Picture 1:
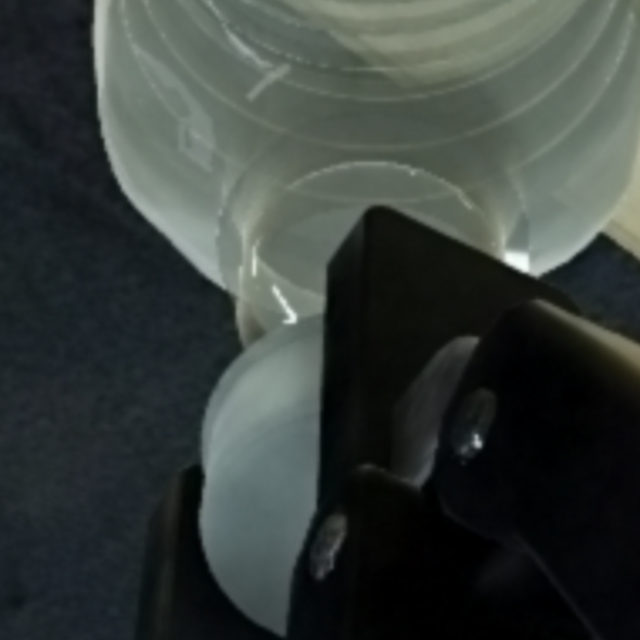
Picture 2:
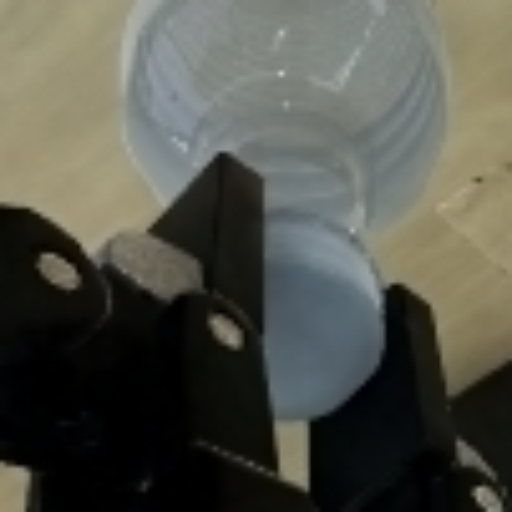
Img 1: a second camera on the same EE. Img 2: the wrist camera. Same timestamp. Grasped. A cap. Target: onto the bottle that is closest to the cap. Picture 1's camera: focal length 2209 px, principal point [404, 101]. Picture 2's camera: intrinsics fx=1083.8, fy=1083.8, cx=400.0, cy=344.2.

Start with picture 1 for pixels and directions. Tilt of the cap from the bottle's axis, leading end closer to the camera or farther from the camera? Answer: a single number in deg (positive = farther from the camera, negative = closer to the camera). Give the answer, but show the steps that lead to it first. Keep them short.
Leading end at [372, 448]
10 mm back along its center line: [365, 523]
If it were straight, that would be at [371, 528]
The difference has a component of 4.1 px closer to the camera
At about 9.22 px/mm, that's 4.1 / 9.22 = 0.4 mm
Its tail end leans asin(0.4 / 10) = 2° that way, so its leading end points farther from the camera
Answer: 2
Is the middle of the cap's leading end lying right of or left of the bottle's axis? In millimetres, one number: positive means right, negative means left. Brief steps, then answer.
Leading end at [372, 448], bottle at [372, 272]
Gap along the axis ≈ 26.0 mm
Pushed straight on, it lands at [375, 271]
Its miss has a component of 3.1 px right
Scale that way ≈ 10.43 px/mm
Offset = 3.1 / 10.43 = 0.3 mm
Answer: 0.3
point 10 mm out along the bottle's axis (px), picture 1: [371, 335]
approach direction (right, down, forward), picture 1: [0.00, -0.52, 0.86]
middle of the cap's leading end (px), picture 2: [282, 299]
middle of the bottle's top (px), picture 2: [284, 207]
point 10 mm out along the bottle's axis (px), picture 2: [283, 239]
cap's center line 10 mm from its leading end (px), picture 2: [285, 339]
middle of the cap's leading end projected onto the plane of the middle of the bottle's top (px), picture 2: [284, 208]
